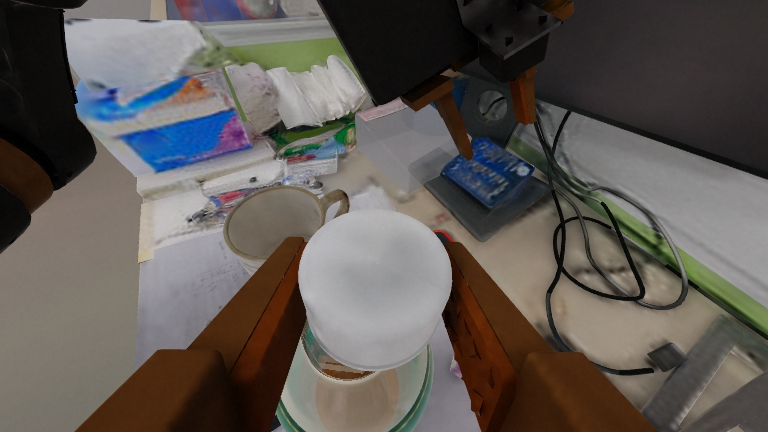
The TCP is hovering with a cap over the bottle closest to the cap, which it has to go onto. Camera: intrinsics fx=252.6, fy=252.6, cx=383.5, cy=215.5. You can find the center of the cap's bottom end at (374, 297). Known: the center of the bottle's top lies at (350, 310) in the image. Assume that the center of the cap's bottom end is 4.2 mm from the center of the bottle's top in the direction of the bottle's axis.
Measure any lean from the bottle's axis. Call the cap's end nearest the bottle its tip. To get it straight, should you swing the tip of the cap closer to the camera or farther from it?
farther
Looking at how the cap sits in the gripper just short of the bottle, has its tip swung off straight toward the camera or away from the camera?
Its tip has swung 4° toward the camera.
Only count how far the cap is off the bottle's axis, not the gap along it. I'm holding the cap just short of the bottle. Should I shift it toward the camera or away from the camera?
I should shift it toward the camera.
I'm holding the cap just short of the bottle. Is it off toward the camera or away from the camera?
It's off away from the camera.
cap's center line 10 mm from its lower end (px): (375, 275)
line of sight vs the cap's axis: 26°
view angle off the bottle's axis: 20°
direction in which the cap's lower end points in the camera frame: [-0.06, 0.69, 0.72]
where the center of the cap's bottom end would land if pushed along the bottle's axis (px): (373, 304)
